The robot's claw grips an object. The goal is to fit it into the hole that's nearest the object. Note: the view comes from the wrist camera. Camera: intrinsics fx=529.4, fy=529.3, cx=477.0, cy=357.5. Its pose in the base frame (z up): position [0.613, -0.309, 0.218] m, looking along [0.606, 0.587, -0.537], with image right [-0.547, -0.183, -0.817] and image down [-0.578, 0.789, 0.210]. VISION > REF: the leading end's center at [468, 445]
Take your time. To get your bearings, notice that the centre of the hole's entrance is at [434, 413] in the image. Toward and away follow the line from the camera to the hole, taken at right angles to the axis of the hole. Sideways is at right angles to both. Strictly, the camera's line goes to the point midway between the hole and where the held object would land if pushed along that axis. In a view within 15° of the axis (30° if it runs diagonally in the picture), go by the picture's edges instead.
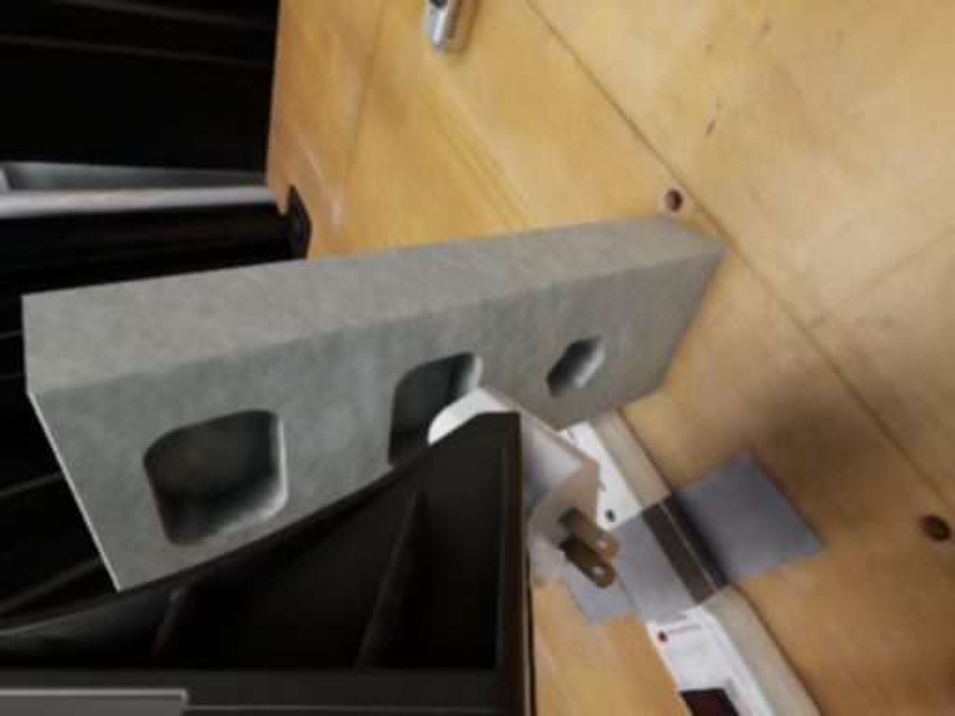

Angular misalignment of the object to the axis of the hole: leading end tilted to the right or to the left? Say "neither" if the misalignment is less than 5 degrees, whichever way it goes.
left
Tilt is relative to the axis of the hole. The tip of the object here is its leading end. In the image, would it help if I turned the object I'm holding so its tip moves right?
Yes
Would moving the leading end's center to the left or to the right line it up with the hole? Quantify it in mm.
2 mm left
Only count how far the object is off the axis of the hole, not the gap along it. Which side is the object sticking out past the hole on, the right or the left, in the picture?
right
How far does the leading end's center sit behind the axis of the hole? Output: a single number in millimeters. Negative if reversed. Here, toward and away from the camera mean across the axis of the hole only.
3
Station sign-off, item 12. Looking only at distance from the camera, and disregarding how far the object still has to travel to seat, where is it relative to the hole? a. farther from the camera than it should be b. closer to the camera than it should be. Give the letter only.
a
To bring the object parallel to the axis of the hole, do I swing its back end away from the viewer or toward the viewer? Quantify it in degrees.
4 degrees away
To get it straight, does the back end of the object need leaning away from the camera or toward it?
Away from the camera
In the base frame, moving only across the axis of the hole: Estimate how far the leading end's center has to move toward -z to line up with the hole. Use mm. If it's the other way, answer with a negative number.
-4
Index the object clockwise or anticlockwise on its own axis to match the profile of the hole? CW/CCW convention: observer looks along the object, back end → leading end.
clockwise
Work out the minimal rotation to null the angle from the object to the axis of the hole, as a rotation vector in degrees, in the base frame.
[0, 5, -9]
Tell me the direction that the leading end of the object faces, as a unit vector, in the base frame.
[0.98, 0.15, 0.09]
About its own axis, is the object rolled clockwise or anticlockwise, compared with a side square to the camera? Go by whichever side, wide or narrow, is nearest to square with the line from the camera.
clockwise
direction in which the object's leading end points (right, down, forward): [-0.64, -0.43, 0.64]
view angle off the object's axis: 55 degrees
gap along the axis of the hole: 16 mm
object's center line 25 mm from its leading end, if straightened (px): [514, 504]
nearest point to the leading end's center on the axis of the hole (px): [460, 446]
